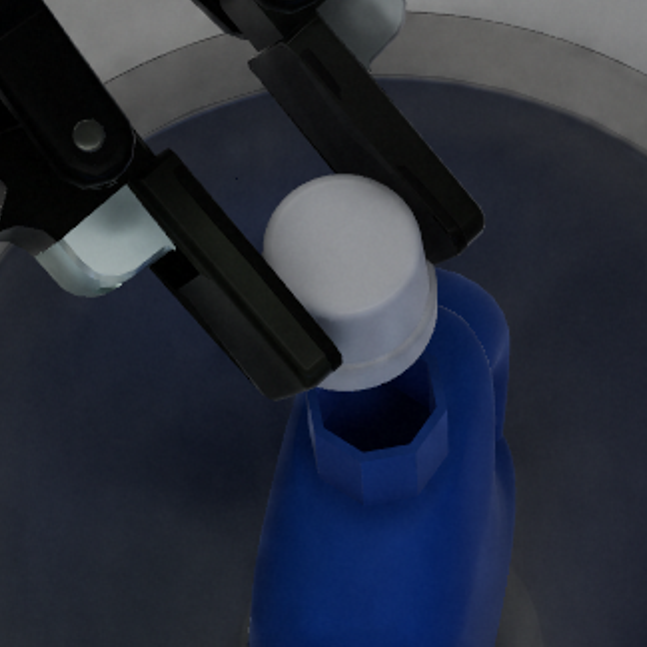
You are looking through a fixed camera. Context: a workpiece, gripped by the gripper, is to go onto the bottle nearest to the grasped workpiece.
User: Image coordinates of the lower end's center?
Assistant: [346, 306]

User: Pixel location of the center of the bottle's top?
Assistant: [376, 395]

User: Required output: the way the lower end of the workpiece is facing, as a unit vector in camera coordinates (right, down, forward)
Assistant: [0.03, 0.36, 0.93]

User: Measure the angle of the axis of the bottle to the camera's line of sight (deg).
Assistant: 21

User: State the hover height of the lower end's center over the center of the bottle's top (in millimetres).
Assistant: 6.8

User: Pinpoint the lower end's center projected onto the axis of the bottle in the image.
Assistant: [375, 377]

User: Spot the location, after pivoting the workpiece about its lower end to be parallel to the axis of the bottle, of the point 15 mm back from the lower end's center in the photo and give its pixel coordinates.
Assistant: [343, 265]

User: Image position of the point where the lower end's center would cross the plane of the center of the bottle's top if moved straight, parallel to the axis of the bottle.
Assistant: [347, 325]

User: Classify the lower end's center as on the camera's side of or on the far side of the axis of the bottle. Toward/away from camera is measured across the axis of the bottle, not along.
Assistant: far side

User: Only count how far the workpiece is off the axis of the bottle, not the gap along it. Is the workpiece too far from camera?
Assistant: Yes
